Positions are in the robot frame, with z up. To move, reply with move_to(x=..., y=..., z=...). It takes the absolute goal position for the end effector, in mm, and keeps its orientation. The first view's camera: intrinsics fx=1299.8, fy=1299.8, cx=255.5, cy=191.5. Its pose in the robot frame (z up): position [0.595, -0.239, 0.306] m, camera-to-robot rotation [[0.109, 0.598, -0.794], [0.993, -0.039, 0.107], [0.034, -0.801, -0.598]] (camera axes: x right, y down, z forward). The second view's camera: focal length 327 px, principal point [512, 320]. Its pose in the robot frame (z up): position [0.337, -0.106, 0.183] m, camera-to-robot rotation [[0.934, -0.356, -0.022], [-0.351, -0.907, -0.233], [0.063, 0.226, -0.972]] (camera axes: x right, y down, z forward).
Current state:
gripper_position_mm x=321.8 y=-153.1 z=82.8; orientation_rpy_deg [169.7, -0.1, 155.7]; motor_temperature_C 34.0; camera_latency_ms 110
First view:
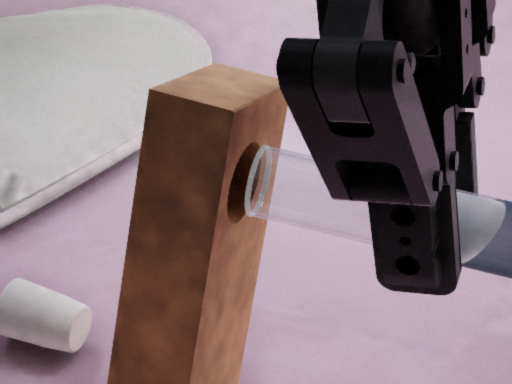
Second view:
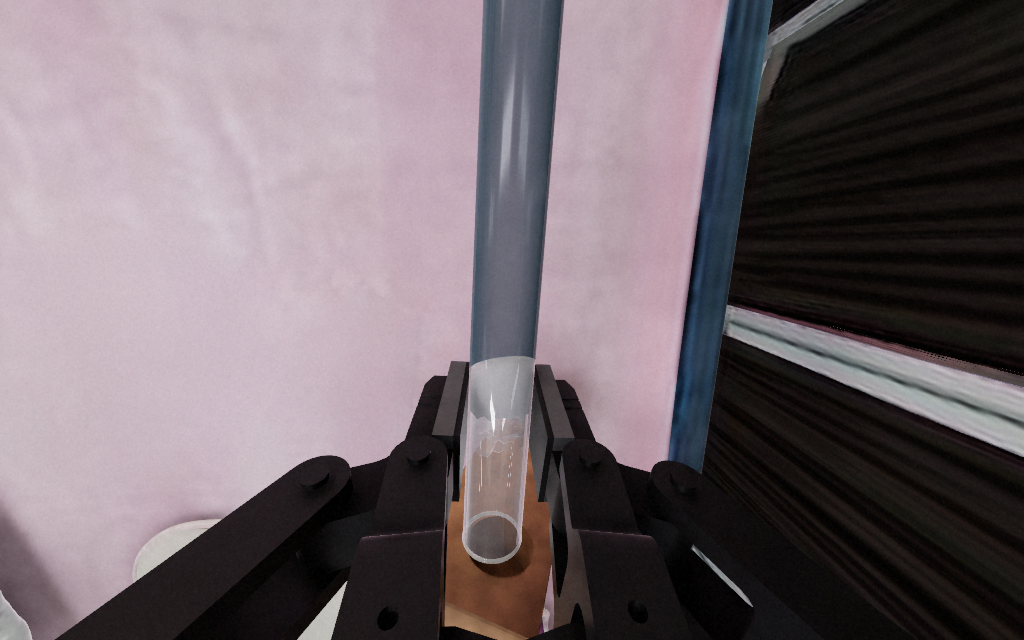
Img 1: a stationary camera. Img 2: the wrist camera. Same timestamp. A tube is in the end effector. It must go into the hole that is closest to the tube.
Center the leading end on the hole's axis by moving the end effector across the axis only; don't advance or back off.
move_to(x=324.7, y=-154.7, z=83.3)
